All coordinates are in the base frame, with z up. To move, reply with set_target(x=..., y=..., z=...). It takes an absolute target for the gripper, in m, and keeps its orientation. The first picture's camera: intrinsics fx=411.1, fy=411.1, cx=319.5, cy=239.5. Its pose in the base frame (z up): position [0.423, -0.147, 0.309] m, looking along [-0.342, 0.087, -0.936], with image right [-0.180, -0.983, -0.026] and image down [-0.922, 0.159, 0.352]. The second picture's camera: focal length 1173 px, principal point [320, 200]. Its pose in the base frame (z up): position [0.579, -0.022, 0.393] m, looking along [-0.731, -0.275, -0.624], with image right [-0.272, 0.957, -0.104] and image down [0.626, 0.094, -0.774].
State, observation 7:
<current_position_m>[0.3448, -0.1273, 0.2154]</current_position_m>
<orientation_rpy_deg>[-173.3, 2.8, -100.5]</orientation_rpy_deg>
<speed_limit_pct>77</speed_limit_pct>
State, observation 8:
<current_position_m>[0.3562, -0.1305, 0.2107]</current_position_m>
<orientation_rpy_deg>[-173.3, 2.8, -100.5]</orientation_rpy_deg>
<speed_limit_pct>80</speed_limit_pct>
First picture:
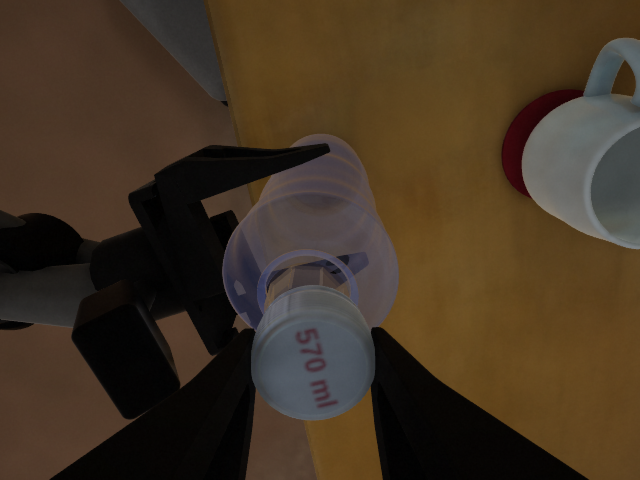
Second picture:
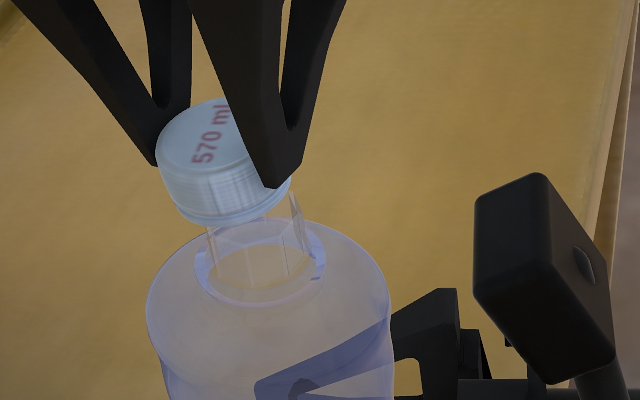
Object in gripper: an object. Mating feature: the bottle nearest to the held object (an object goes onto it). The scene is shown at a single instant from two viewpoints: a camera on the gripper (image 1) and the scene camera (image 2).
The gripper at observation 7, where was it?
[0.3448, -0.1273, 0.2154]
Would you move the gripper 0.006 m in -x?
set_target(x=0.3502, y=-0.1305, z=0.2107)
